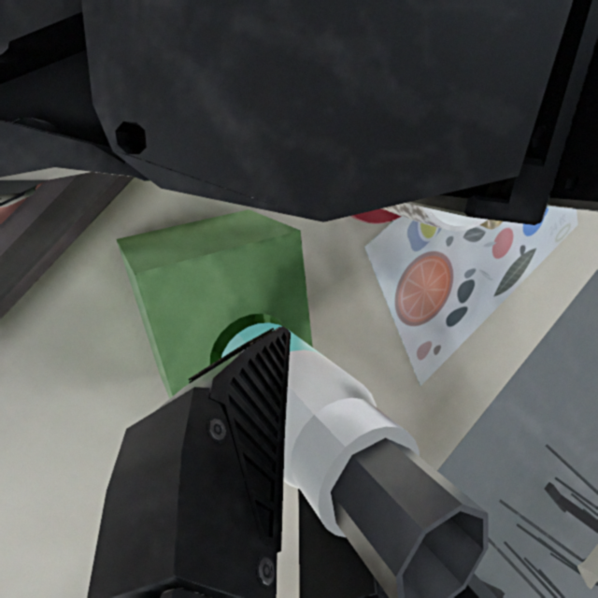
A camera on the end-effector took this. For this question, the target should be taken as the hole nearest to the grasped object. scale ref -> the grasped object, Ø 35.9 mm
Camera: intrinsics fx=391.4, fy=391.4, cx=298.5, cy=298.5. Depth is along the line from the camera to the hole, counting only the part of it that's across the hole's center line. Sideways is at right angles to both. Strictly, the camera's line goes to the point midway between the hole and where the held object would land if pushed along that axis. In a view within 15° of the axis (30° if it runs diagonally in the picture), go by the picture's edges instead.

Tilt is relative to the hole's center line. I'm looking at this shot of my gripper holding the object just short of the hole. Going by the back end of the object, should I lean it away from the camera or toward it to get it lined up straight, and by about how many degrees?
Away from the camera, 8°
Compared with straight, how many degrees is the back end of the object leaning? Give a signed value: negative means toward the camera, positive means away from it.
-8°
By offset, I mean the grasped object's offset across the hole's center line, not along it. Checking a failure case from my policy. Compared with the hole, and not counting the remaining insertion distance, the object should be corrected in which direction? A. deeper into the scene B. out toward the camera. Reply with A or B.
B
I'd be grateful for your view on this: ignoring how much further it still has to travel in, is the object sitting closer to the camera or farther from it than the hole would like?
farther
